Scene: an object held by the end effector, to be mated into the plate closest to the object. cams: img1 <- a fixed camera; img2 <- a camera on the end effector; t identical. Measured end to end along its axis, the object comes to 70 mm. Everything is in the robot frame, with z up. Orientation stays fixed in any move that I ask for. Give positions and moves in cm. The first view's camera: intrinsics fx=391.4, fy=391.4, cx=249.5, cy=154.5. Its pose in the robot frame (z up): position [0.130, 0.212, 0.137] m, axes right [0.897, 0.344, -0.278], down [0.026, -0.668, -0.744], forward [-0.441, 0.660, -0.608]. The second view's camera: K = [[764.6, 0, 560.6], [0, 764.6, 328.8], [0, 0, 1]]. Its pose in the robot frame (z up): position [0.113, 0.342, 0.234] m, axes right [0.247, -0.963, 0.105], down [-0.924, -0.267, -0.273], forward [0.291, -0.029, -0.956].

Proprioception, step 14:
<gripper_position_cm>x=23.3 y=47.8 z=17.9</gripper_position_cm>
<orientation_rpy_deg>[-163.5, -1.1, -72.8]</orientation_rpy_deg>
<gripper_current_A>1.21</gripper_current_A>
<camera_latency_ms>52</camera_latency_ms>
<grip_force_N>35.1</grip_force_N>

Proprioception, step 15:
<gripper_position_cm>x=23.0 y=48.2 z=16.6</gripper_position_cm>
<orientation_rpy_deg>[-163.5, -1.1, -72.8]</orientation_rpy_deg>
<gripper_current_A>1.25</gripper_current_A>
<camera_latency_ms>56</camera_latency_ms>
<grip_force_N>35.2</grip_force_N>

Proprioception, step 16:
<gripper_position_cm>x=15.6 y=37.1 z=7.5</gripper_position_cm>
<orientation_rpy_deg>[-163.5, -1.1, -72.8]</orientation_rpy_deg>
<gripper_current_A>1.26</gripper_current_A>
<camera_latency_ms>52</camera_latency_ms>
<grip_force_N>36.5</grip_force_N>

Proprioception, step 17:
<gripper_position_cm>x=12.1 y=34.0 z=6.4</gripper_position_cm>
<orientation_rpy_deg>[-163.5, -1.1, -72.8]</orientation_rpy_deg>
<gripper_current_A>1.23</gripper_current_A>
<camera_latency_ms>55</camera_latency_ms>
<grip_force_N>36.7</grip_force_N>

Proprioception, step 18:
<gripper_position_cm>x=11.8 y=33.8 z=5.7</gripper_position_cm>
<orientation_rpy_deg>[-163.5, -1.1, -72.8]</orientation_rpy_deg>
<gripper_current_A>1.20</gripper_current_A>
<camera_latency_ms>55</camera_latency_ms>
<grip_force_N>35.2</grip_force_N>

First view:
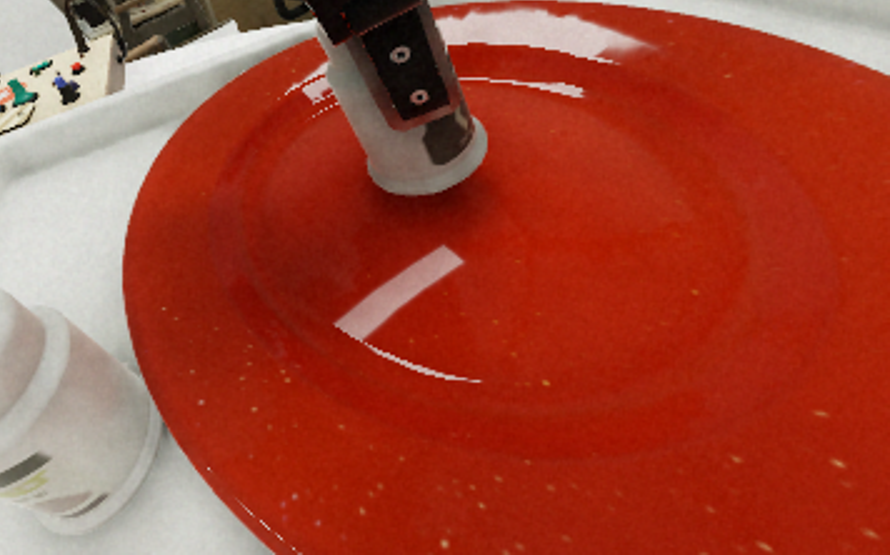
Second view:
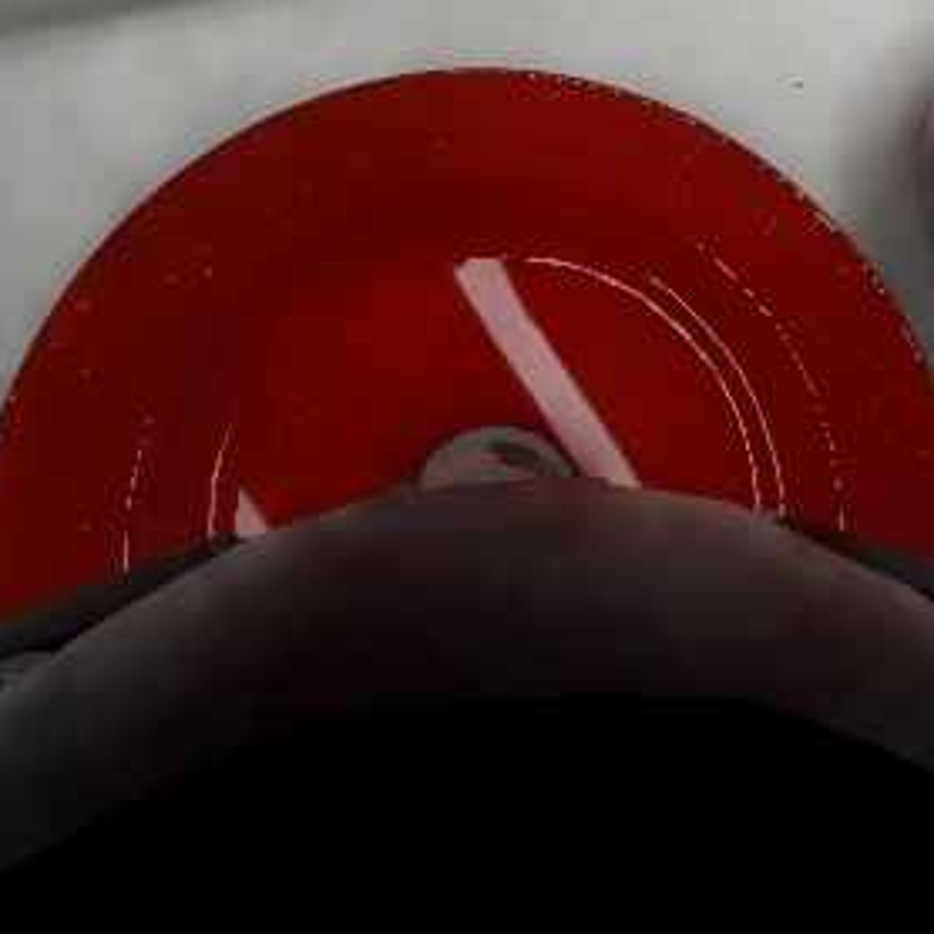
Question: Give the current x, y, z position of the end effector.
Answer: x=11.8 y=33.8 z=5.7

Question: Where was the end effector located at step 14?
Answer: x=23.3 y=47.8 z=17.9

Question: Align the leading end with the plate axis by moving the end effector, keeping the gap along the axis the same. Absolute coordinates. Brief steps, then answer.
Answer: Now at x=11.8 y=33.8 z=5.7
Move by x=0.4 y=-0.1 z=0.0
x: 11.8 + 0.4 = 12.2
y: 33.8 - 0.1 = 33.7
z: 5.7 + 0.0 = 5.7
Answer: x=12.2 y=33.7 z=5.7

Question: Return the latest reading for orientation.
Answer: [-163.5, -1.1, -72.8]

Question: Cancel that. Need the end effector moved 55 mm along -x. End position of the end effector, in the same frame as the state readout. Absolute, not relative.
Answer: x=6.3 y=33.8 z=5.7
